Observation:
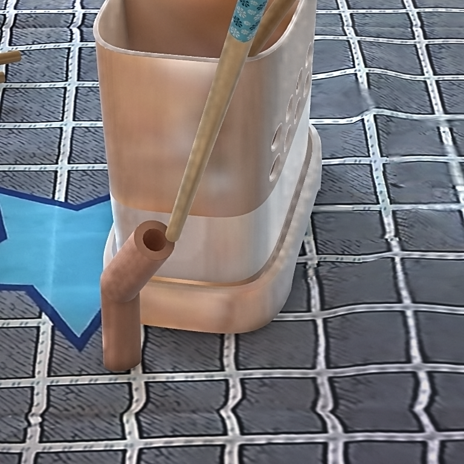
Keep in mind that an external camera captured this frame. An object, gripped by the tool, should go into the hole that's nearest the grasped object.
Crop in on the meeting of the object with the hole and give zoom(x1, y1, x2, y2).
zoom(120, 180, 220, 280)
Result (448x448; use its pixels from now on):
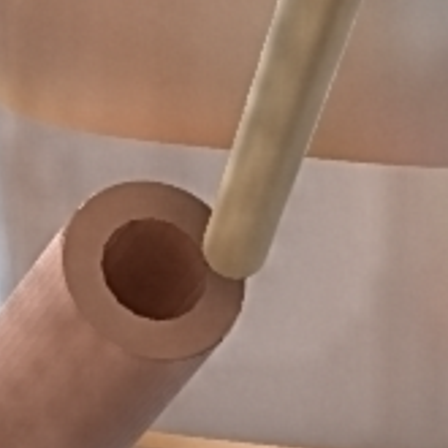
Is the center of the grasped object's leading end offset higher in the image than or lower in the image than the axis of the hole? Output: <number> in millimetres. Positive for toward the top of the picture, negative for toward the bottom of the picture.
2.2
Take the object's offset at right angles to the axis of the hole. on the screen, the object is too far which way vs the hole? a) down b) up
b
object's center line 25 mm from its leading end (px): (274, 134)
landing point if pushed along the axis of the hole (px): (230, 257)
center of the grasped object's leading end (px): (233, 253)
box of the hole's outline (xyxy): [102, 218, 206, 320]
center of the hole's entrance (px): (154, 269)
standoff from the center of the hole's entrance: 0.9 mm
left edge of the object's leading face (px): (200, 250)
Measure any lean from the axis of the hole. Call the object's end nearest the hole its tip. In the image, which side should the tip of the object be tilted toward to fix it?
Left
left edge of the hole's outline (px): (100, 261)
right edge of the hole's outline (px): (207, 277)
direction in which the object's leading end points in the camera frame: [-0.17, 0.40, 0.90]
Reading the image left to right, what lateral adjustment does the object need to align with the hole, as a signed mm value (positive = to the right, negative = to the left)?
-6.9 mm
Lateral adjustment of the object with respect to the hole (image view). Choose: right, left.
Left
